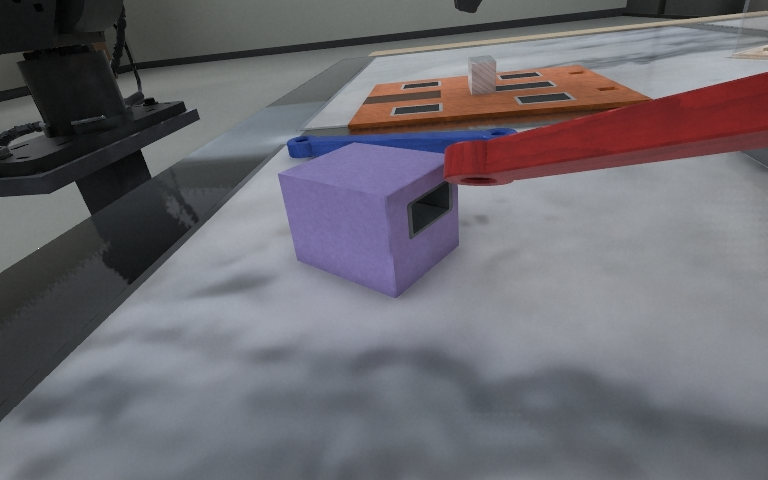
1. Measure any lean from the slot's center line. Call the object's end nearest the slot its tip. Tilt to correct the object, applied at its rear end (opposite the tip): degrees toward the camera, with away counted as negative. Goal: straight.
-19°
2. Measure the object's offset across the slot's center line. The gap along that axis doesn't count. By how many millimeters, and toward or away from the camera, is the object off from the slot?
3 mm away from the camera.
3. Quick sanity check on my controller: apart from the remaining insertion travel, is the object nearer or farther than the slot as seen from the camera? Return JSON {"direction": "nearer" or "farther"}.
{"direction": "farther"}
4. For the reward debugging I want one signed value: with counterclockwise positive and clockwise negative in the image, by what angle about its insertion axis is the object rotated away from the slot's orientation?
-27°
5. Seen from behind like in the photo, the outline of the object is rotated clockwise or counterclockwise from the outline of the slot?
clockwise
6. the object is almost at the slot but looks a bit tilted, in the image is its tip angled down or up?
its tip is angled down.
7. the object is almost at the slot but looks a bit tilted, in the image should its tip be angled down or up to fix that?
its tip should be angled up.
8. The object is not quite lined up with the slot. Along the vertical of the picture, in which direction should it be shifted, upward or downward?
Downward
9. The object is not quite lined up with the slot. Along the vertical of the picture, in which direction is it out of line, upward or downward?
Upward
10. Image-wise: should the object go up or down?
Down
